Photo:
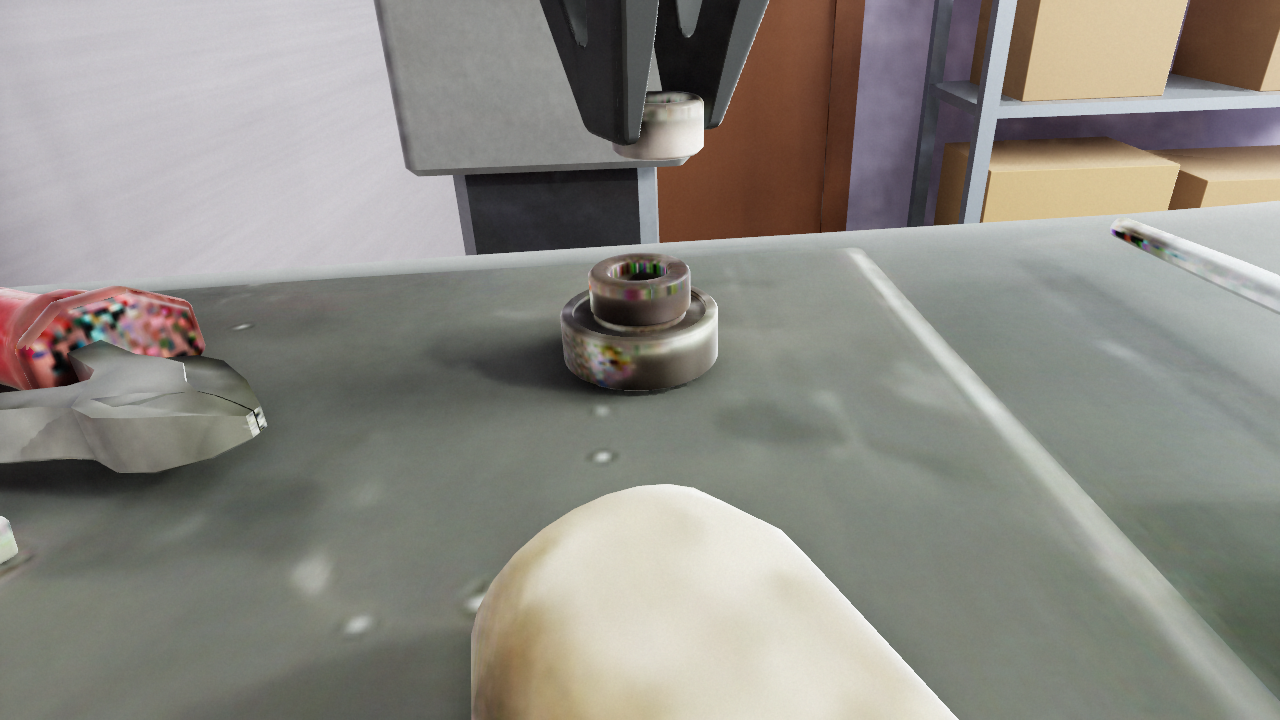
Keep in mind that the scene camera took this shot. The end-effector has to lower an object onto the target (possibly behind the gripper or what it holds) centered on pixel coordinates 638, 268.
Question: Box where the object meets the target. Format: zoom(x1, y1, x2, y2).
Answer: zoom(500, 60, 810, 370)
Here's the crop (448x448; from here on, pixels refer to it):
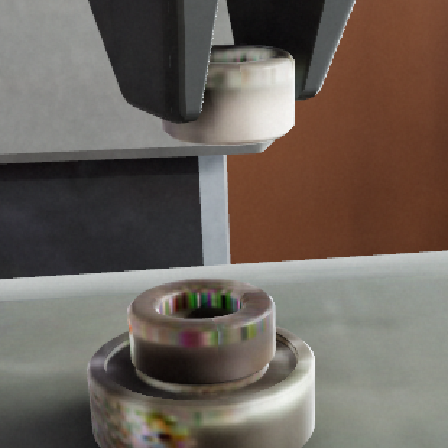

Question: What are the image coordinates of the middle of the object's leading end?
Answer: (227, 131)

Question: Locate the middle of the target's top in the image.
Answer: (200, 300)

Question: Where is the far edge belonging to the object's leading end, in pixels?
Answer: (226, 116)

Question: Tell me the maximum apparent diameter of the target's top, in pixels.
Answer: 149 px

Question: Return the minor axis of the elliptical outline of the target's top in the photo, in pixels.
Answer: 52 px

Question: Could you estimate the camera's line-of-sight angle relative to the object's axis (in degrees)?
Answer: 77.1°

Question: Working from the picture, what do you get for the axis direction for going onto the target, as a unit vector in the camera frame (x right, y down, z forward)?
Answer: [0.05, 0.89, 0.46]

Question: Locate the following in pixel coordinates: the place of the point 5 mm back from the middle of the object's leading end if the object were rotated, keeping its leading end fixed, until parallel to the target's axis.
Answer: (226, 89)

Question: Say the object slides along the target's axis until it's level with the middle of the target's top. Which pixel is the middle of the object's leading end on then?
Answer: (233, 291)

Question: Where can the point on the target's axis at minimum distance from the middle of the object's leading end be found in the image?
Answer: (192, 138)

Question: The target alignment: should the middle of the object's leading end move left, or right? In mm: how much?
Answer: Left, 4.3 mm

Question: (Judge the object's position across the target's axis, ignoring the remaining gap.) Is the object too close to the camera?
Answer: No.

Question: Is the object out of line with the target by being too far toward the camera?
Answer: No
